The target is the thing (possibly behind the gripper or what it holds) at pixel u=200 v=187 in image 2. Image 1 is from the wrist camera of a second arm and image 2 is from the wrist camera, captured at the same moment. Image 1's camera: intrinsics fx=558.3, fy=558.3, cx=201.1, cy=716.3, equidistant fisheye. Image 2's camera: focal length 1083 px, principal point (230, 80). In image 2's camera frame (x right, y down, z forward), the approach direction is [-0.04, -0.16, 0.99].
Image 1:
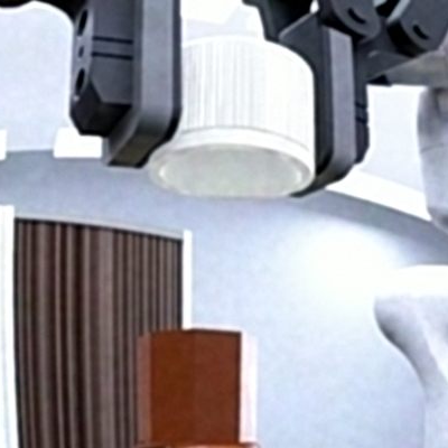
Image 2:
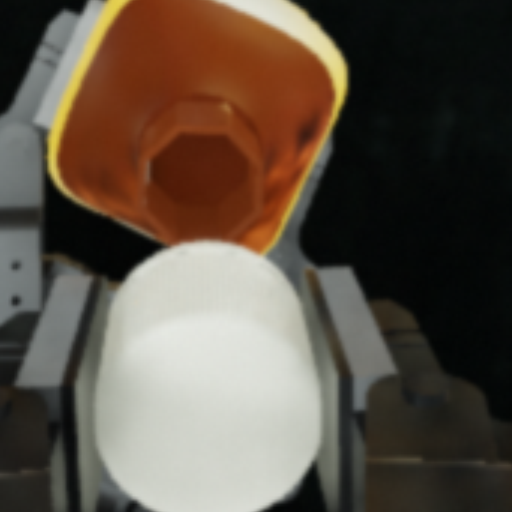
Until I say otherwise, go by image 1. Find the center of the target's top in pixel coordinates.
(196, 337)
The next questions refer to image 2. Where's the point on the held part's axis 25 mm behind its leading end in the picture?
(209, 422)
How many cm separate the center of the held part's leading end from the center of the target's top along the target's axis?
3.16 cm
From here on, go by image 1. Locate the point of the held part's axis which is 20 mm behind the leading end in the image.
(232, 92)
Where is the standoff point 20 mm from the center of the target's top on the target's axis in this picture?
(196, 246)
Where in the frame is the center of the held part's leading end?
(230, 175)
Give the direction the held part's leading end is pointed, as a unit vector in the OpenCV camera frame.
[-0.02, 0.84, 0.54]
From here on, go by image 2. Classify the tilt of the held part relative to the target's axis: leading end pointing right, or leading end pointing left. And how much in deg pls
right, 0.1°
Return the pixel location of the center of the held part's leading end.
(206, 335)
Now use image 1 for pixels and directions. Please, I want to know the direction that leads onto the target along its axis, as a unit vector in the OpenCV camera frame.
[0.00, 0.86, 0.51]
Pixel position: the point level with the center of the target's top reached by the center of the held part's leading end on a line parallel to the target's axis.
(230, 327)
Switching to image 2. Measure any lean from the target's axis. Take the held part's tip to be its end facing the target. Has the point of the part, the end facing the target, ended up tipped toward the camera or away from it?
Toward the camera
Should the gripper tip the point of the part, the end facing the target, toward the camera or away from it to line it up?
Away from it
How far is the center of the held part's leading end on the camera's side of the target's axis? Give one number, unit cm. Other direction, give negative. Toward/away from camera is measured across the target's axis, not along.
-1.38
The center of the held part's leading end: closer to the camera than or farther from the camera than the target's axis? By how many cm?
farther, 1.38 cm
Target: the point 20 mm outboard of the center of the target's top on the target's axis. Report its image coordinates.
(201, 220)
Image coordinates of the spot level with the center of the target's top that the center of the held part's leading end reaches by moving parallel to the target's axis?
(203, 263)
